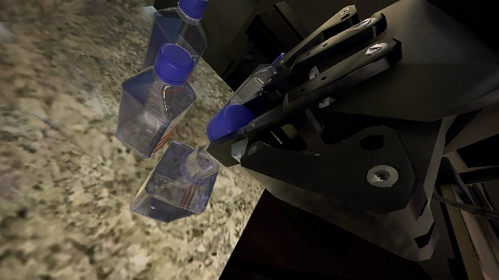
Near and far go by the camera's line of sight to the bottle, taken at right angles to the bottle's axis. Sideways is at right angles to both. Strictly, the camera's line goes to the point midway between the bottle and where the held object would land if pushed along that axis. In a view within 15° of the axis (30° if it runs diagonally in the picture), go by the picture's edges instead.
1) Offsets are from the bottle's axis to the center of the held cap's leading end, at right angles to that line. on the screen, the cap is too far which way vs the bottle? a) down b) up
b
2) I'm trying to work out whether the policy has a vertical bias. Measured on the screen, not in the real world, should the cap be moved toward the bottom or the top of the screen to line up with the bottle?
Bottom
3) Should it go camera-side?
Yes.
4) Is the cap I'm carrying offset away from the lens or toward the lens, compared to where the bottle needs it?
It's offset away from the lens.
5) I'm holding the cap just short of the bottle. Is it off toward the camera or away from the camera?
It's off away from the camera.
